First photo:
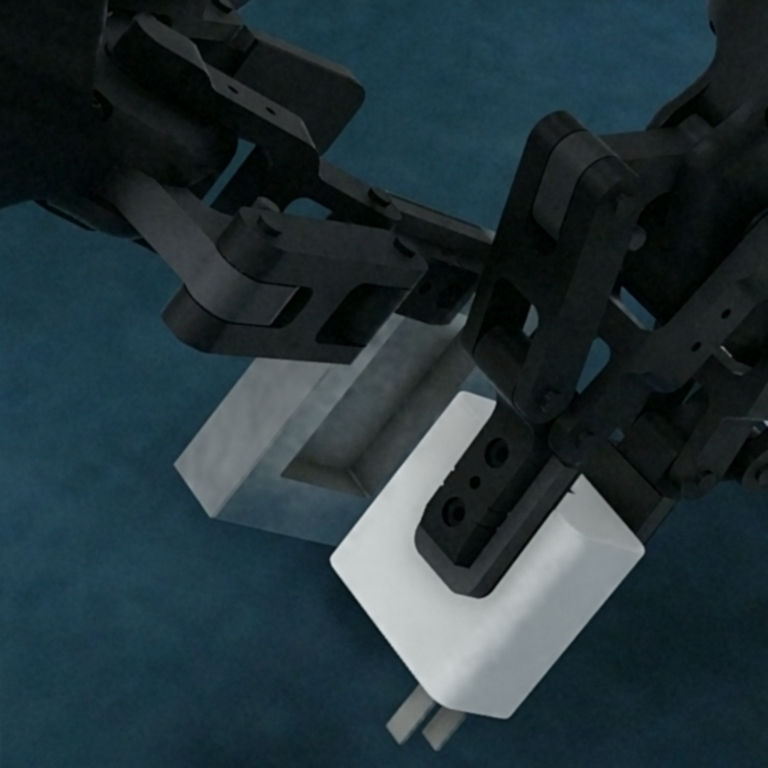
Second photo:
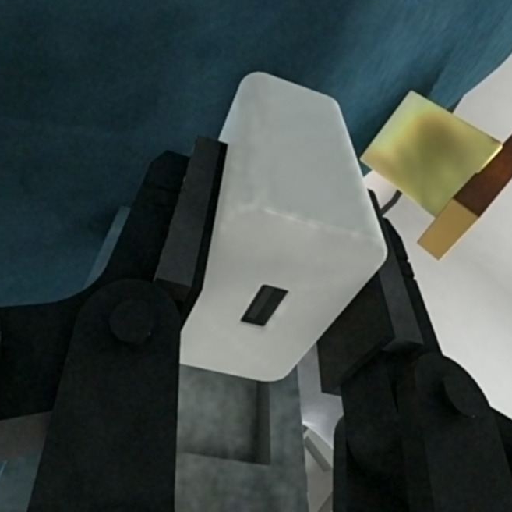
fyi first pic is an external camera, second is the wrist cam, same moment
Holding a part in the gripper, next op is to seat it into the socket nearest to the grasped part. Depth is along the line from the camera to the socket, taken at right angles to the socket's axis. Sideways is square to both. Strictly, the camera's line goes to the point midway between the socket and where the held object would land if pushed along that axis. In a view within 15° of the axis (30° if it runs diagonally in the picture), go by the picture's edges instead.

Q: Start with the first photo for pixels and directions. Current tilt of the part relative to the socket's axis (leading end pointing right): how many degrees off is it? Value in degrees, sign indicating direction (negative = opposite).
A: -1
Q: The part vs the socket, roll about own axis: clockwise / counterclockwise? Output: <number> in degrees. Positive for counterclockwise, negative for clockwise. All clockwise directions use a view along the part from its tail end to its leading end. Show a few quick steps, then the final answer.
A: Across its leading end, its midline runs from [361, 563] to [491, 398]
Matched to the socket, that would run from [362, 563] to [490, 398]
So it's rolled about 0°
Answer: 0
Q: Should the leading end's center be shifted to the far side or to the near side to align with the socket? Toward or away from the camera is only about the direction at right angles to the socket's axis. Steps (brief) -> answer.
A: The first photo: leading end at [425, 481], socket at [393, 402]
The second photo: leading end at [229, 277], socket at [216, 341]
Let g be the gap along the axis, d the offset away from the first photo's camera, and s the offset to the right in the first photo
s ≈ -5.1 mm
In the first photo it looks 18.7 mm out along the axis: 0.82 g + 0.58 d = 18.7
In the second photo it looks -5.3 mm across the axis (right is positive): -1.0 d - 0.01 s = -5.3
Solving: g = 19.0 mm, d = 5.4 mm
Answer: near side
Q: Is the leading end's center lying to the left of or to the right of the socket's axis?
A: left
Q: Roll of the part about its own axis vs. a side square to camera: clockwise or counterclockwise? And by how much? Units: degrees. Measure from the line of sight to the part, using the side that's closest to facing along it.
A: 22 degrees counterclockwise
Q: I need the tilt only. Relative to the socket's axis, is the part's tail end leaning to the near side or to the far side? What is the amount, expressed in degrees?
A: 1 degree to the near side
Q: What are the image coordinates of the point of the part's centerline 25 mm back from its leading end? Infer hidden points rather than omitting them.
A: [484, 554]
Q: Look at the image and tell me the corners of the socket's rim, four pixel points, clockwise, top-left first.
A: [418, 299], [506, 329], [368, 499], [278, 476]
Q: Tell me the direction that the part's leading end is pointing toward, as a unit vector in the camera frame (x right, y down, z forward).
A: [-0.51, -0.62, 0.60]
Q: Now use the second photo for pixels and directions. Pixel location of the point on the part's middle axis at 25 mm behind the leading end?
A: [262, 216]
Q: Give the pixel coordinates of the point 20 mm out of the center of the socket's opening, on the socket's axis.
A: [239, 300]
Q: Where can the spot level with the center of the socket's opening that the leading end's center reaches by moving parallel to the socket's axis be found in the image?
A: [209, 317]
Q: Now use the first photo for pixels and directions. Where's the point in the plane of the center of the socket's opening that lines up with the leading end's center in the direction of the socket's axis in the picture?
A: [383, 426]
